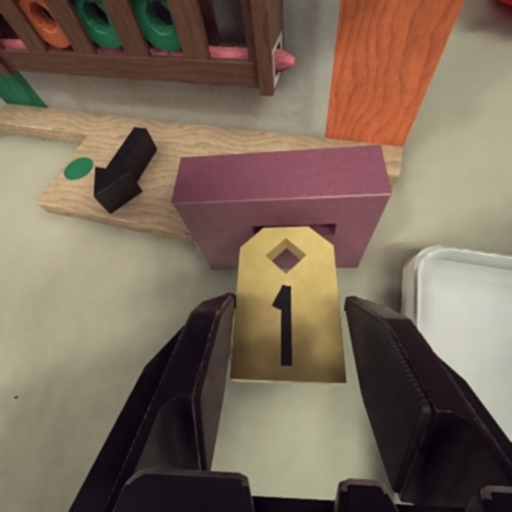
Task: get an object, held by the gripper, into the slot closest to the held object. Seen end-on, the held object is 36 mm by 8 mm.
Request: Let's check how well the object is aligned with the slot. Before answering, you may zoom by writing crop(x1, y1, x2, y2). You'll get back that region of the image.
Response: crop(100, 120, 410, 430)
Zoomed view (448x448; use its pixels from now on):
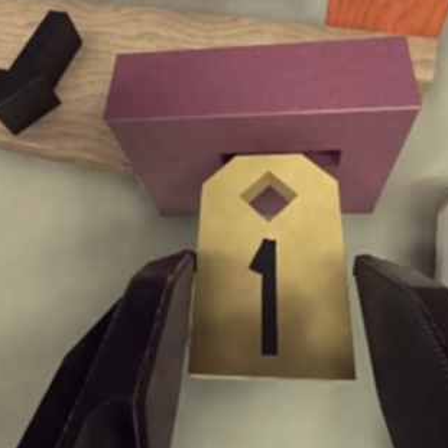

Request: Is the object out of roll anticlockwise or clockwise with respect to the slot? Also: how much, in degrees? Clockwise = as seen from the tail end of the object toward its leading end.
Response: 0°

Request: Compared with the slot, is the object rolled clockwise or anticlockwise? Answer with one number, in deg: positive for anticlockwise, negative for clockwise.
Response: 0

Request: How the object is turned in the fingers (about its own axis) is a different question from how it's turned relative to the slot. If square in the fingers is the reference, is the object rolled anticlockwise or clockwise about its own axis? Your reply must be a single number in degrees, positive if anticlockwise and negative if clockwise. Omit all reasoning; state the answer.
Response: 6

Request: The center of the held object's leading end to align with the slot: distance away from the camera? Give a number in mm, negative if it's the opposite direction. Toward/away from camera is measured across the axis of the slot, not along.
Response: 10.6

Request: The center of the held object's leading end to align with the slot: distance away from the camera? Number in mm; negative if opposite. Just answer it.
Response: 10.6

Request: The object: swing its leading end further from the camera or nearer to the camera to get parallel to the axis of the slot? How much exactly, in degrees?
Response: 0°

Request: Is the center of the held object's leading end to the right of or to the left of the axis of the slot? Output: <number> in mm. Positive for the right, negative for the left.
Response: -3.2

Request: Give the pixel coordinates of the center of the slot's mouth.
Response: (279, 160)

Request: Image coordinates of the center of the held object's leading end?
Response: (268, 162)

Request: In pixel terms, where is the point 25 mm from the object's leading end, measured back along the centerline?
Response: (269, 243)

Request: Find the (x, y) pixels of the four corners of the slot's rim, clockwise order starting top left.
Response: (218, 153), (342, 149), (338, 166), (222, 169)

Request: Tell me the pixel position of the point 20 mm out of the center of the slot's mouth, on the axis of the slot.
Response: (281, 217)

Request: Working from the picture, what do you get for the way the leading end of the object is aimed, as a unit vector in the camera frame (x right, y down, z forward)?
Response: [0.04, -0.88, 0.47]

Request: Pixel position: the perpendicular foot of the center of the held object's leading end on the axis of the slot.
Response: (280, 180)

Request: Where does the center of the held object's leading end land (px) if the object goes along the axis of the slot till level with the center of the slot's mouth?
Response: (268, 140)
